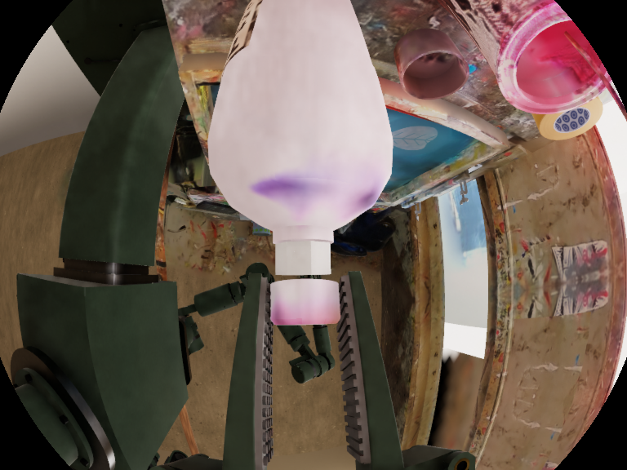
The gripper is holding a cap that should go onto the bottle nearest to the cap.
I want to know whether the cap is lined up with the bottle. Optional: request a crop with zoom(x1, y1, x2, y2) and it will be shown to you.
zoom(250, 240, 360, 350)
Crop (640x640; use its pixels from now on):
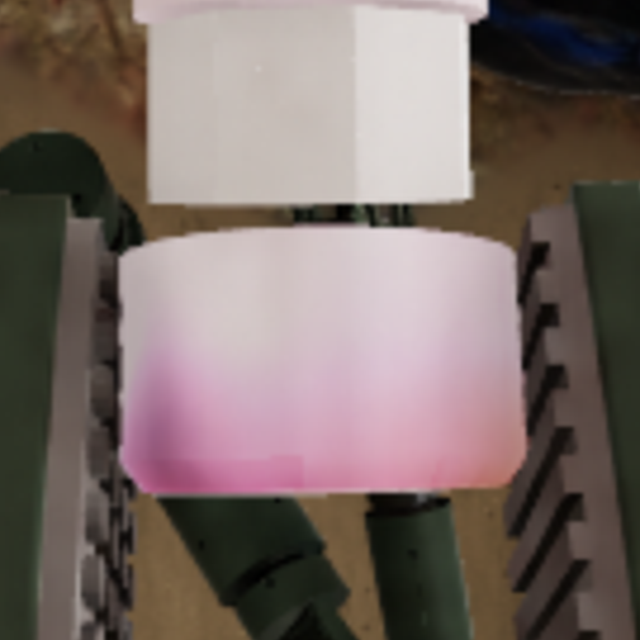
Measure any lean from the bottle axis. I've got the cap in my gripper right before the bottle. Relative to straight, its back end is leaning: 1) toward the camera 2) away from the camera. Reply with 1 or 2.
1
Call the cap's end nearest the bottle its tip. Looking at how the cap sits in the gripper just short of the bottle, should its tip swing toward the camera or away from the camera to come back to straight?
Its tip should swing 13.7° toward the camera.
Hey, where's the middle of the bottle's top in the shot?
(313, 202)
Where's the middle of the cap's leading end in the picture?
(318, 265)
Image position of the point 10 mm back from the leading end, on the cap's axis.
(322, 407)
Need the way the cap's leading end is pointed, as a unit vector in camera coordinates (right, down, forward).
[-0.03, -0.92, 0.39]
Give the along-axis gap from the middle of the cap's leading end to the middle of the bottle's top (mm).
4.5
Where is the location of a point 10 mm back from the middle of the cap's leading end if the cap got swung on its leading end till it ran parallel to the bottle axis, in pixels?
(321, 406)
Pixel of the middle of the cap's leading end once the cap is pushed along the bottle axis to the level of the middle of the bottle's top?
(317, 201)
